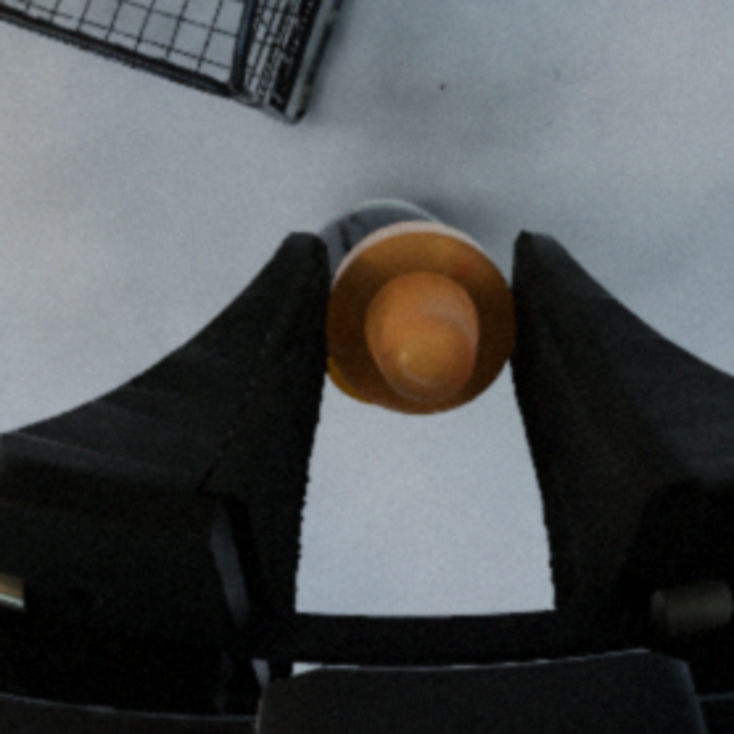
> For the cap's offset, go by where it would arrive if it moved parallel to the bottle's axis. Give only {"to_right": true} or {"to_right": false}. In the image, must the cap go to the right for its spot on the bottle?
{"to_right": false}

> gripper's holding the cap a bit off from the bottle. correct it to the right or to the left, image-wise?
to the left

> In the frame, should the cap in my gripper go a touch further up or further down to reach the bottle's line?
down

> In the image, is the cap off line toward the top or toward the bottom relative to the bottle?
Toward the top

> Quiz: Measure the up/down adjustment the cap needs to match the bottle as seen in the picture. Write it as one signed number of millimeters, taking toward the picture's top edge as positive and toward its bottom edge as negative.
-11.0 mm
